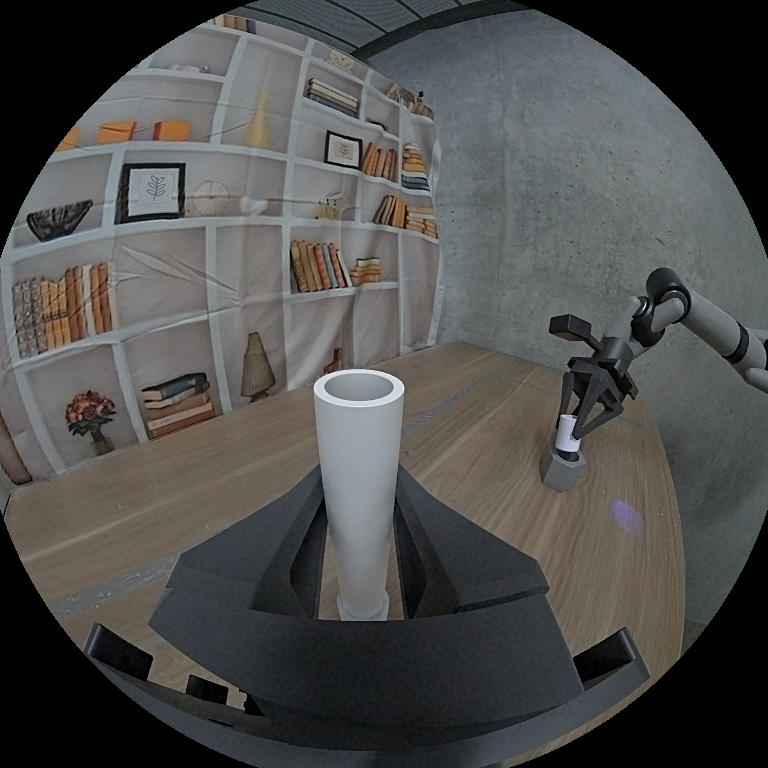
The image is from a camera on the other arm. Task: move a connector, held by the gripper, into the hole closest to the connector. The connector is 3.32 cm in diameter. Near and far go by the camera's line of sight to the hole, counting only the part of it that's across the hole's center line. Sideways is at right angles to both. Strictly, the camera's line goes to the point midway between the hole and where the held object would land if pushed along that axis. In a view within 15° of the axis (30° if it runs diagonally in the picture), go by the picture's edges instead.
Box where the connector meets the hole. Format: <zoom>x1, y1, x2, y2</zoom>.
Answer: <zoom>520, 390, 620, 490</zoom>
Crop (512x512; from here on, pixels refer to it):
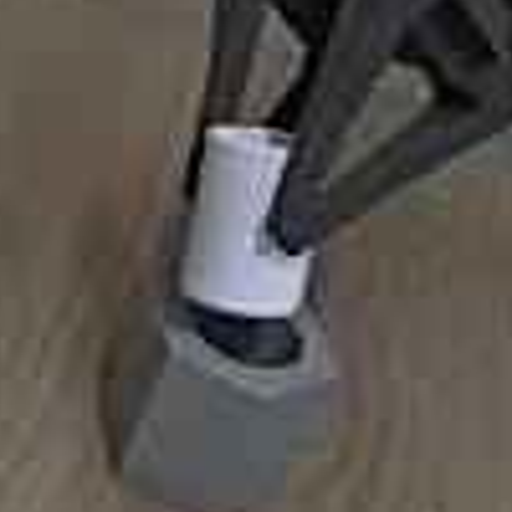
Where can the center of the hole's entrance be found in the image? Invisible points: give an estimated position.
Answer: (245, 328)
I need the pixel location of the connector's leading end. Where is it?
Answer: (239, 299)
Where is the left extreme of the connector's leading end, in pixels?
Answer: (180, 287)
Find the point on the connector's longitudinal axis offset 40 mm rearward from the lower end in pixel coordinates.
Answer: (267, 147)
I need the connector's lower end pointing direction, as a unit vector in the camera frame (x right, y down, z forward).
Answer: [-0.07, 0.99, 0.10]
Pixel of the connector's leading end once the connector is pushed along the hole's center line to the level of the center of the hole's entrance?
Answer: (224, 333)
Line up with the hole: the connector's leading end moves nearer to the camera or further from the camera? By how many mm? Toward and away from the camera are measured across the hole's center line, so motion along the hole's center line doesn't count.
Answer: Unclear from this view: probably between 4.0 mm further and 16.0 mm further. A closer look or another angle would help.
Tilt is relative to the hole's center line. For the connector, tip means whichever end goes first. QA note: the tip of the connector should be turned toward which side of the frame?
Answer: Left
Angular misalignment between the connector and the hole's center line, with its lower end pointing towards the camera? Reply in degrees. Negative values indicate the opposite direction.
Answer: 14
